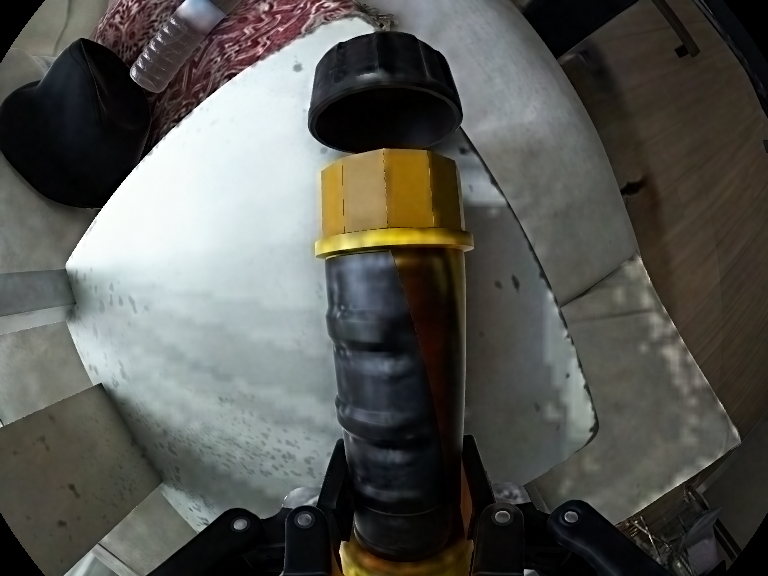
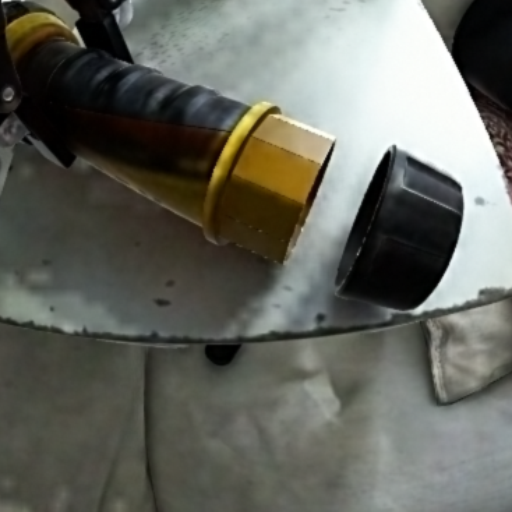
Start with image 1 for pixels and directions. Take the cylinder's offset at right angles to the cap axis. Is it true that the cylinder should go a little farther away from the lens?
No

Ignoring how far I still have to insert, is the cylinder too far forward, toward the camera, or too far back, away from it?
It's too far back.
